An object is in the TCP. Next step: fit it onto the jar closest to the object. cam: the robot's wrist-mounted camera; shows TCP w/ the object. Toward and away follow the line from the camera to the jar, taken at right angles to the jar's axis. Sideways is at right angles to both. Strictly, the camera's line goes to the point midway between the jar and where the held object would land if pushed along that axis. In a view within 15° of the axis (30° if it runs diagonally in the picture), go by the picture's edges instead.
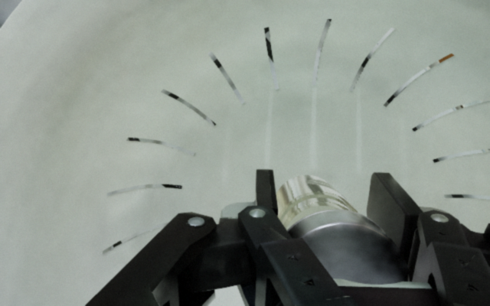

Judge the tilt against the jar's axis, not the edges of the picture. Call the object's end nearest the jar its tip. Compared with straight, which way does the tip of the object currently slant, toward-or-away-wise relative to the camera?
Toward the camera
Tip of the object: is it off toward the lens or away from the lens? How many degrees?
Toward the lens, 7.3°
